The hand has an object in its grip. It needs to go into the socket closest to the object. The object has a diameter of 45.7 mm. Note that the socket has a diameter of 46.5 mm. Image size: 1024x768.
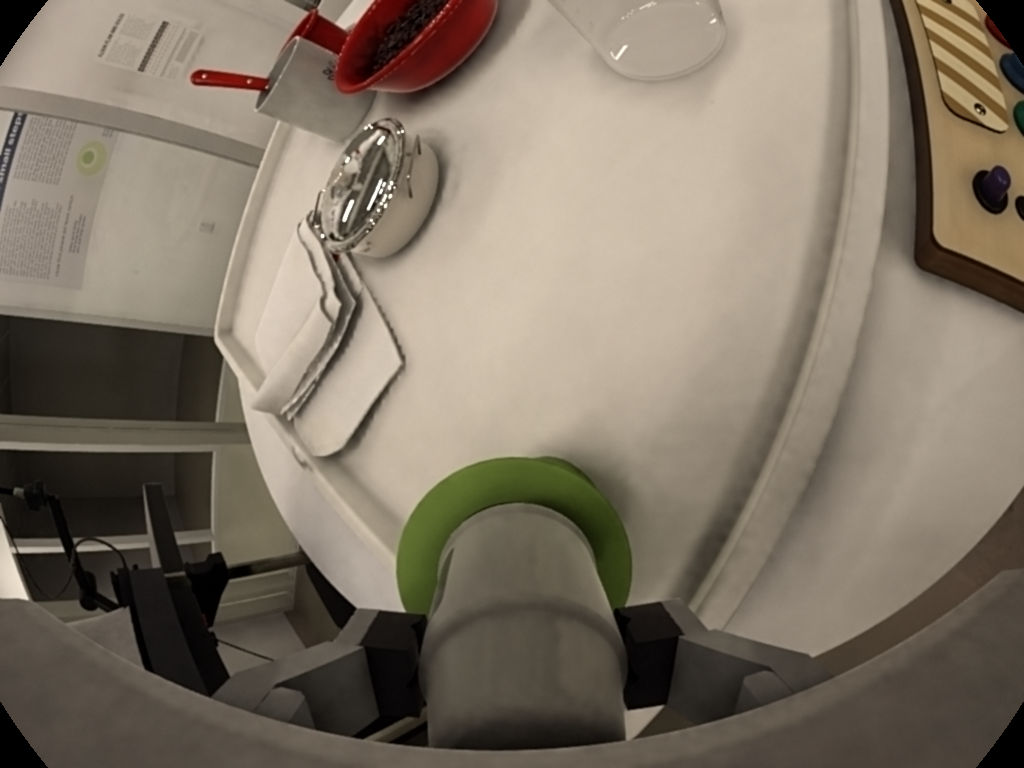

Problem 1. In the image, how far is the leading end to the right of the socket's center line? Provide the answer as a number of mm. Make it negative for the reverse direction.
0.8
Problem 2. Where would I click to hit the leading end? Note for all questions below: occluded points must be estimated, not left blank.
(517, 576)
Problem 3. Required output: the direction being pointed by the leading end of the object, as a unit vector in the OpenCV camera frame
[-0.01, 0.03, 1.00]
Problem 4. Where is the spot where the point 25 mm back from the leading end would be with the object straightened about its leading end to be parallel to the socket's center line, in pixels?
(518, 599)
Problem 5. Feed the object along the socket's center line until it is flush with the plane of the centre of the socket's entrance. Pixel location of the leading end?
(517, 571)
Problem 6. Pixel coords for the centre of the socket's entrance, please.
(514, 575)
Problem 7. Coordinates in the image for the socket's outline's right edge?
(589, 573)
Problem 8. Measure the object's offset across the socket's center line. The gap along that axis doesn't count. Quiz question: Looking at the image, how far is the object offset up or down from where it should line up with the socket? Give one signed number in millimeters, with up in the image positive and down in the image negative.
+1.4 mm
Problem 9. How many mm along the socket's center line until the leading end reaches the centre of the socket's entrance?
Can't tell exactly when looking along the axis: probably 4 to 18 mm. A look from the side would help.
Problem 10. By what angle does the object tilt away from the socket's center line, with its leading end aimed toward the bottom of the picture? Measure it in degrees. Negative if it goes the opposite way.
-12
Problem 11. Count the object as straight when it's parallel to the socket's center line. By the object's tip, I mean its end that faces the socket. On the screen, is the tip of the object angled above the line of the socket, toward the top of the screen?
Yes
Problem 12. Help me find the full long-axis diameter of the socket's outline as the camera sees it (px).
150
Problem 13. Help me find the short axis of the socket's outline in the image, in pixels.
141
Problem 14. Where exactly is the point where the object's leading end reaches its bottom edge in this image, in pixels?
(516, 640)
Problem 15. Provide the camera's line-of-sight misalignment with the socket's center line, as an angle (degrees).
13
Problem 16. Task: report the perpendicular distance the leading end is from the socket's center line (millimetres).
1.6
